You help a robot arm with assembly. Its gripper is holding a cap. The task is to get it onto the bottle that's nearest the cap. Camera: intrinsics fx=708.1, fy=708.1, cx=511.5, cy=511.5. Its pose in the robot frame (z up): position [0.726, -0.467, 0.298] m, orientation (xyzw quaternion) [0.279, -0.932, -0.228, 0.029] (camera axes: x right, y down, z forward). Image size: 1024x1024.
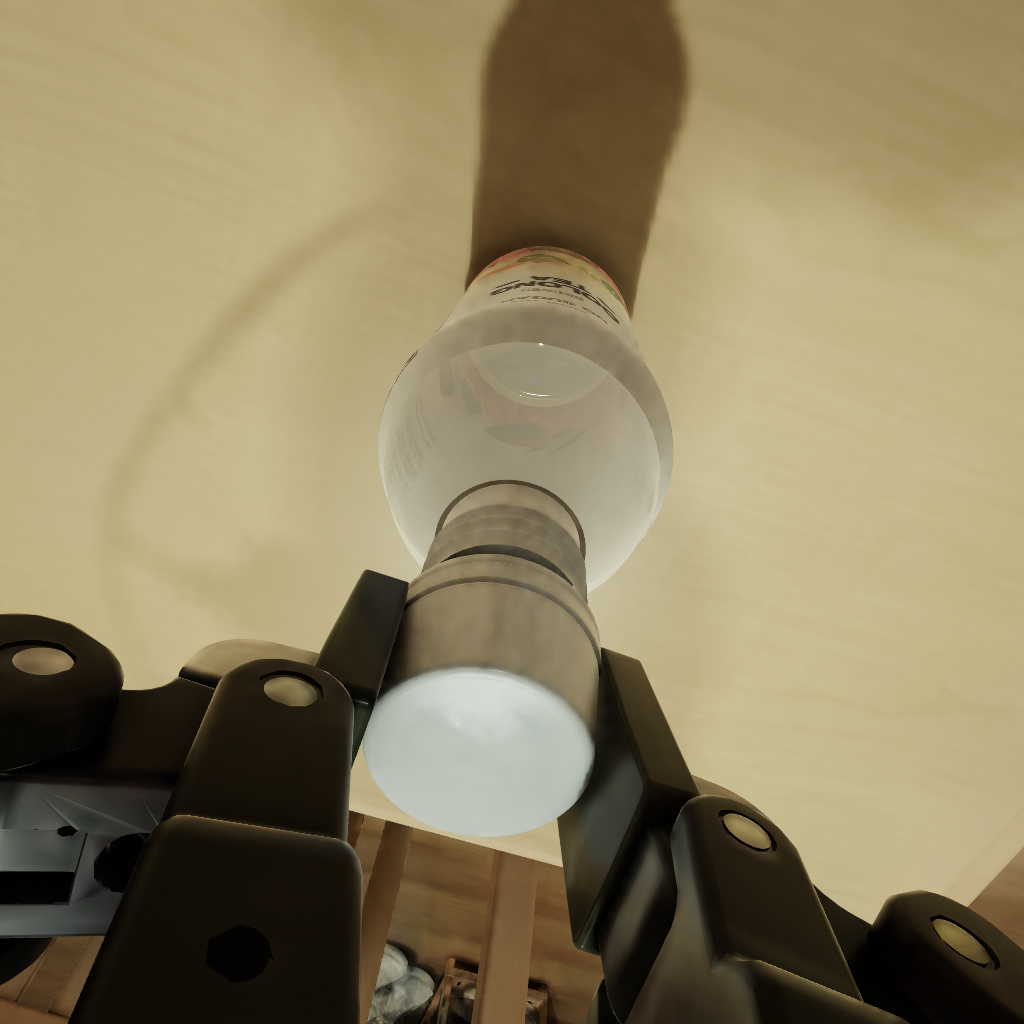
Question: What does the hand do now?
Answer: Shift the cap 0.005 m towards the camera. Then push it straight on.

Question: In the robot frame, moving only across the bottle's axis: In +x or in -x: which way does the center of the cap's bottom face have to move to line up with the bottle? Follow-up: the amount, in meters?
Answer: +x, 0.002 m

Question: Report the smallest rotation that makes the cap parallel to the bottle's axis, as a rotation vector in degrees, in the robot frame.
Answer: [0, 1, 0]

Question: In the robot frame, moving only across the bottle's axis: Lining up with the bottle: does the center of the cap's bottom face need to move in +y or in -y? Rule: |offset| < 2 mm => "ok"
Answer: -y

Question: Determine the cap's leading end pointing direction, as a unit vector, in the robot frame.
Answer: [0.02, 0.00, -1.00]
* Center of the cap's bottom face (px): [492, 644]
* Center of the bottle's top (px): [499, 616]
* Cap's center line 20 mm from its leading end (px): [479, 740]
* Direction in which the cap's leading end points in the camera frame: [0.06, -0.45, 0.89]
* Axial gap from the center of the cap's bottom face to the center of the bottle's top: 0.000 m
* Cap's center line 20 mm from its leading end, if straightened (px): [477, 739]
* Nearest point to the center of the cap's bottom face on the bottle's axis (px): [498, 618]
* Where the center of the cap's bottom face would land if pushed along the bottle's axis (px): [493, 642]
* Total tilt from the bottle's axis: 1°
